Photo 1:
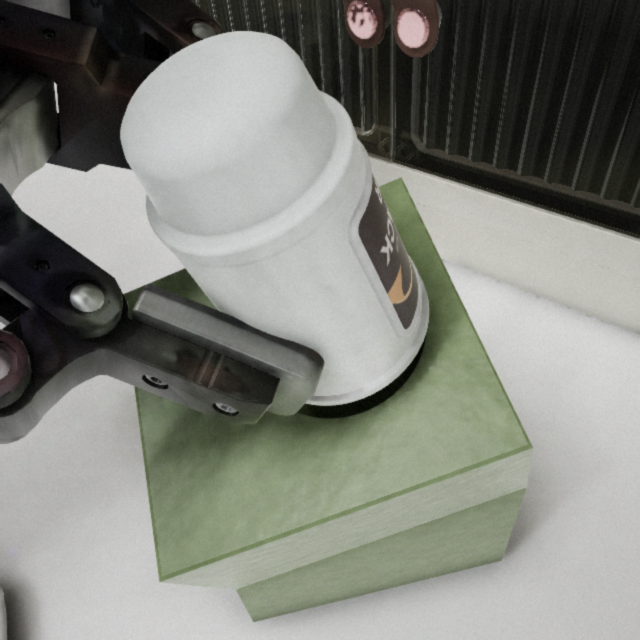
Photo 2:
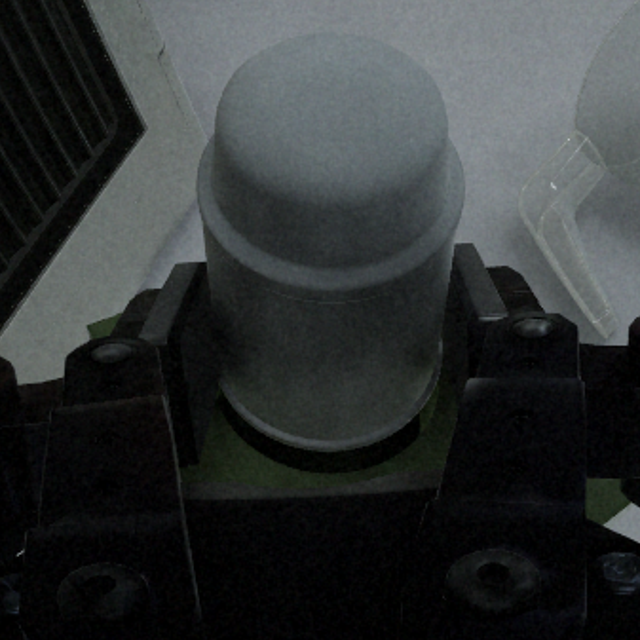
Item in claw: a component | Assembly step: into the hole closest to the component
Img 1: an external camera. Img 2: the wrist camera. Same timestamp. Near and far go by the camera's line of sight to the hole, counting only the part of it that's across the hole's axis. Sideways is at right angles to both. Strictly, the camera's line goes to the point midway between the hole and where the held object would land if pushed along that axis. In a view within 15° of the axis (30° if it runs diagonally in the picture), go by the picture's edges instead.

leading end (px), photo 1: (339, 322)
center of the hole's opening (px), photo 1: (336, 331)
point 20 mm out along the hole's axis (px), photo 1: (313, 293)
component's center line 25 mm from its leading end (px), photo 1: (301, 262)
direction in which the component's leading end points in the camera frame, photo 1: [0.34, 0.50, 0.80]
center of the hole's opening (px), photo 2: (326, 370)
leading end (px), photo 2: (327, 348)
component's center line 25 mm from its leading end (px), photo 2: (330, 282)
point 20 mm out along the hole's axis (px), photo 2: (336, 314)
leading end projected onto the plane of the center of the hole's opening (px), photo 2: (325, 361)
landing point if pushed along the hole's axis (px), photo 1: (344, 331)
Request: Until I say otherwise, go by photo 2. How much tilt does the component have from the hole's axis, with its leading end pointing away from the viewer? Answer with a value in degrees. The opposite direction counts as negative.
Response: 5.9
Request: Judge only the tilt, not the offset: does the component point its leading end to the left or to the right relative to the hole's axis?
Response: right
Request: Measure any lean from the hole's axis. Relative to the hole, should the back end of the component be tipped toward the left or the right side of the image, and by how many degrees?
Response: Toward the right side, 2.9 degrees
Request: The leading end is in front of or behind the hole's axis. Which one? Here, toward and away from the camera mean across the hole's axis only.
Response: behind
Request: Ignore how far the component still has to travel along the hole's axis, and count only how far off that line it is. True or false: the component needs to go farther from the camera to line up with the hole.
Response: False
